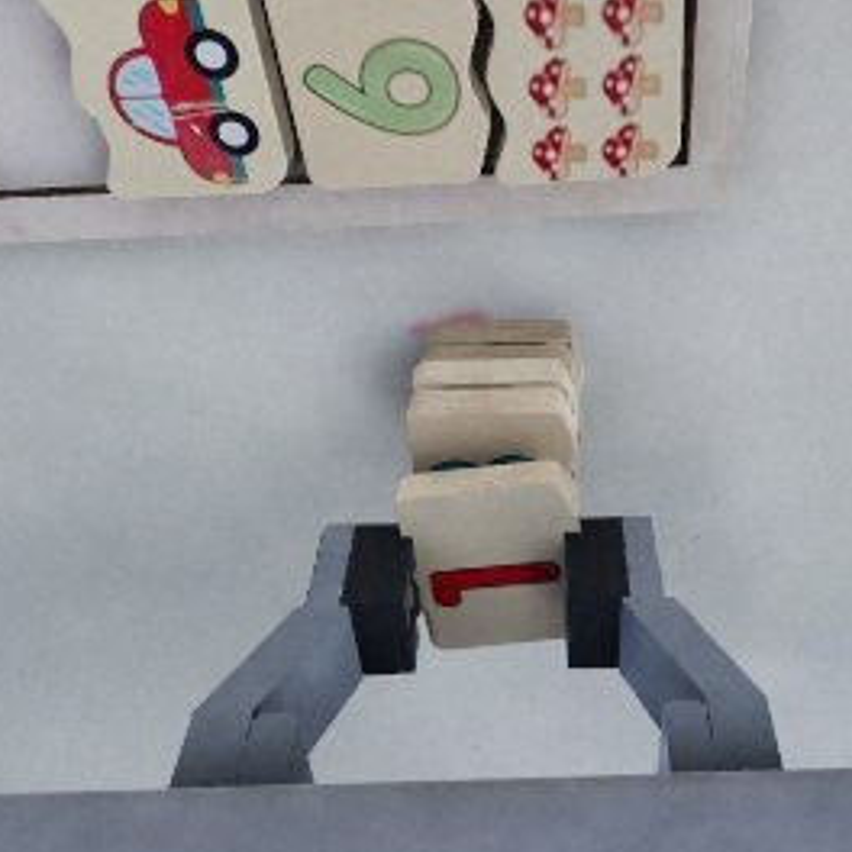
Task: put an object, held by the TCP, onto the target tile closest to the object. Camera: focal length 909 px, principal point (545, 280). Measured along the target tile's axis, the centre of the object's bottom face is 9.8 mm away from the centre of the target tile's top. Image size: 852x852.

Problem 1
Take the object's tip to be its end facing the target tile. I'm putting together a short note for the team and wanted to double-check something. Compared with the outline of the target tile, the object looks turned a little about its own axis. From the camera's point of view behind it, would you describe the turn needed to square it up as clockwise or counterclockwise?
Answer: Clockwise
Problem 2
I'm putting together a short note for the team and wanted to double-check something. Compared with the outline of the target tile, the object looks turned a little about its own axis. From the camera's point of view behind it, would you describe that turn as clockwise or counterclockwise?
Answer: Counterclockwise
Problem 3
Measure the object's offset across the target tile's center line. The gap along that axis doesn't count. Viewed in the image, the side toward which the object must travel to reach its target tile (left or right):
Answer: Left
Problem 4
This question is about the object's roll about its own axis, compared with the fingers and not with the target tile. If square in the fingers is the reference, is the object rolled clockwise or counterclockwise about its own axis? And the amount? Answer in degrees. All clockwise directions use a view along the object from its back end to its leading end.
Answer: Counterclockwise, 5.9 degrees
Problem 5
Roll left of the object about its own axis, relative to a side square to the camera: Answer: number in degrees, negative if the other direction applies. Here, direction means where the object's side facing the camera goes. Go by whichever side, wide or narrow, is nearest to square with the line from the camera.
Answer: +9.6
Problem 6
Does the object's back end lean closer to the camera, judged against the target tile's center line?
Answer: Yes
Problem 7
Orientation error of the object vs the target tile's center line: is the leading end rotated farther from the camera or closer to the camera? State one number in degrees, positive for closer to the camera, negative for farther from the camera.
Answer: -7.8
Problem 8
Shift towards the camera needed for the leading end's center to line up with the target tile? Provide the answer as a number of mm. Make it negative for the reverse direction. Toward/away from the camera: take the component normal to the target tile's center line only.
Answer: +3.6
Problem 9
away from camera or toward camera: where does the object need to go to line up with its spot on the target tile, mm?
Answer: toward camera, 3.6 mm
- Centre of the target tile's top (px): (496, 485)
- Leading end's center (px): (499, 545)
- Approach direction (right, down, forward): [-0.01, -0.62, 0.79]
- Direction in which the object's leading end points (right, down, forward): [-0.02, -0.50, 0.86]
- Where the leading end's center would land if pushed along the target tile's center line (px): (501, 498)
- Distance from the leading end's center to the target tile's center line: 3.7 mm
